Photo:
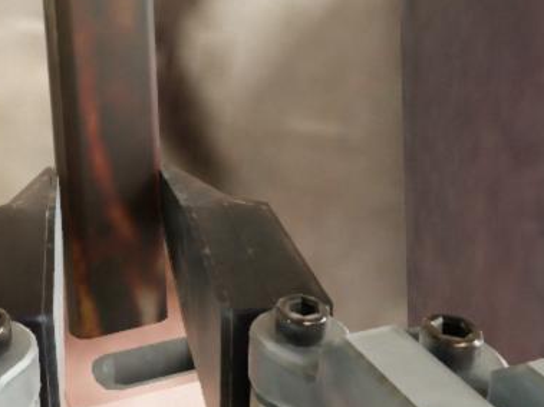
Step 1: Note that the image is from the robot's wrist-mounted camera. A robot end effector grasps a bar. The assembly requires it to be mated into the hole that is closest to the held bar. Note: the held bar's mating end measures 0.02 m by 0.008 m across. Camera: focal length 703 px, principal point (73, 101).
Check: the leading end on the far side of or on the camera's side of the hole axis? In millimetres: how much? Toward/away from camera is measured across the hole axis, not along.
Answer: far side, 6 mm

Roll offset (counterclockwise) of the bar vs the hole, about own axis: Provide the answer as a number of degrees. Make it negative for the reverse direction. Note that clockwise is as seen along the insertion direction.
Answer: 5.5

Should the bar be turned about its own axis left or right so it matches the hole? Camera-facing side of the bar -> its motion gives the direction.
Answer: left

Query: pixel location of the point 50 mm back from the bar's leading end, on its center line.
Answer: (102, 66)

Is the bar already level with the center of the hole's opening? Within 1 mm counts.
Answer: no

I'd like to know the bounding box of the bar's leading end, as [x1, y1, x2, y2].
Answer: [67, 304, 167, 340]

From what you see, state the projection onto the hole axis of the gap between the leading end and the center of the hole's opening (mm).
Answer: 4 mm

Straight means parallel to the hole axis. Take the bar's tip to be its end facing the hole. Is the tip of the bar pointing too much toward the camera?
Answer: Yes

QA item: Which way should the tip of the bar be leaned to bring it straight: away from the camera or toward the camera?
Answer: The tip should be leaned 5.4° away from the camera.

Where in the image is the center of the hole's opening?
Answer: (158, 361)

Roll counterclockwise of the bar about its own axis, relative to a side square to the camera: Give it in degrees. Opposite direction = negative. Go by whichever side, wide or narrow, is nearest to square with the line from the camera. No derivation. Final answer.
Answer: 21.5

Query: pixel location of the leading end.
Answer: (117, 321)

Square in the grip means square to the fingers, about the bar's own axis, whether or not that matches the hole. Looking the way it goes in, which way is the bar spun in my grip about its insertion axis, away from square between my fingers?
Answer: Counterclockwise

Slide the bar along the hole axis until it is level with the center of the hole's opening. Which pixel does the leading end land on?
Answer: (119, 341)

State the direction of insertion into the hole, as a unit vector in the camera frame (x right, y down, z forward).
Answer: [0.07, 0.96, 0.29]
